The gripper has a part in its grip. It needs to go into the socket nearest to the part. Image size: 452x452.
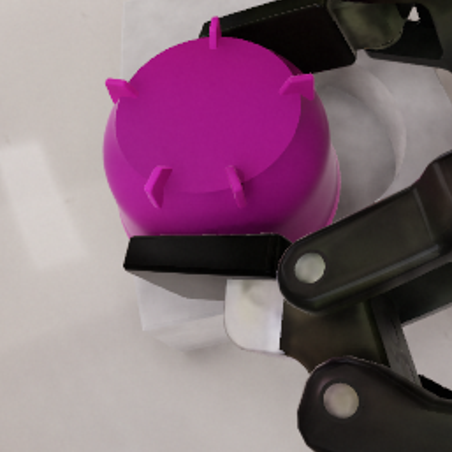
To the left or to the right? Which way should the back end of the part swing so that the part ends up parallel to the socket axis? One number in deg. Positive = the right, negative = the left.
1

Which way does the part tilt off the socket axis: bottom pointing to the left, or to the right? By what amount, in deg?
Right, 1°

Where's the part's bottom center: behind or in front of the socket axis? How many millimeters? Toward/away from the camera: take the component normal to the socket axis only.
In front, 18.7 mm

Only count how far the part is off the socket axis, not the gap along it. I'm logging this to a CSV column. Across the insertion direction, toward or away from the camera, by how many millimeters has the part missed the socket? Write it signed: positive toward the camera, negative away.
18.7
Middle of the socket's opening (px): (300, 127)
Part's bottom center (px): (226, 179)
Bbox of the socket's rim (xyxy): [194, 49, 405, 227]
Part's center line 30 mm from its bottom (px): (206, 110)
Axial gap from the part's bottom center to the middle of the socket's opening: 7.3 mm
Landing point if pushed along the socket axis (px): (229, 191)
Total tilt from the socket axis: 1°
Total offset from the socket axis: 29.0 mm
